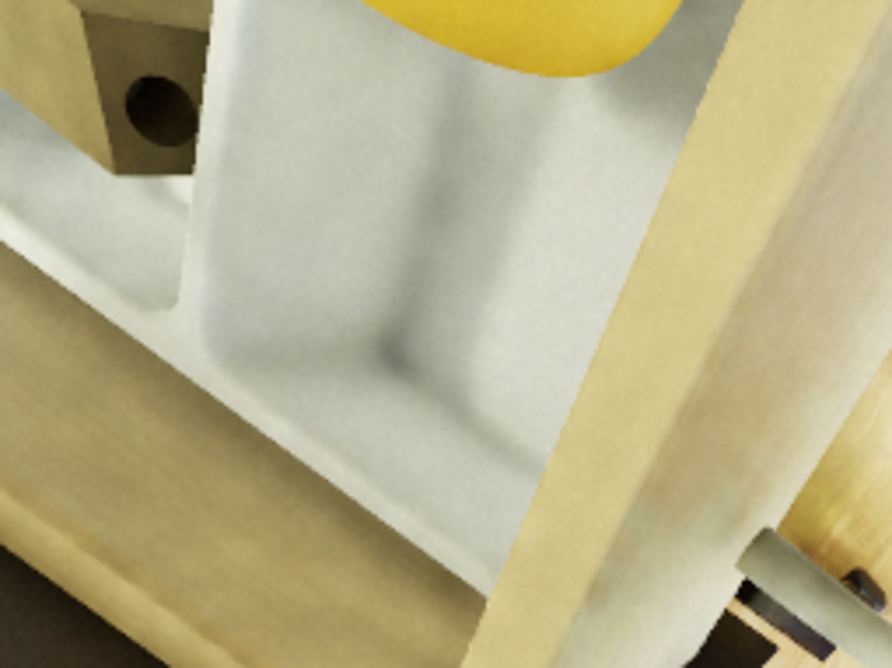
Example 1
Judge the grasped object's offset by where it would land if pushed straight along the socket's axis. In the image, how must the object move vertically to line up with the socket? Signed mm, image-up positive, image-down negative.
-4.5 mm
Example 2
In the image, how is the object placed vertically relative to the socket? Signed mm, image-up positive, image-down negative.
+4.5 mm
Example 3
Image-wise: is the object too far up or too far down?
Too far up
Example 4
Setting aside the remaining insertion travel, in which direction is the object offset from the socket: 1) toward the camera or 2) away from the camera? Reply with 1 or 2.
2
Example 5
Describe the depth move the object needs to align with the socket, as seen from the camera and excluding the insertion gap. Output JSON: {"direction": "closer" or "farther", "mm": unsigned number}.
{"direction": "closer", "mm": 1.8}
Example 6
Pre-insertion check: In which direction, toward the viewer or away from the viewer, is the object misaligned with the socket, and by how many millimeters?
Away from the viewer, 1.8 mm
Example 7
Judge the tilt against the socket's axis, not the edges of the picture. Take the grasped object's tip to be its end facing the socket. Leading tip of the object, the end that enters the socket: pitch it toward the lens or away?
Away
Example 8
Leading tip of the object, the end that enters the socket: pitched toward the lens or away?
Toward the lens
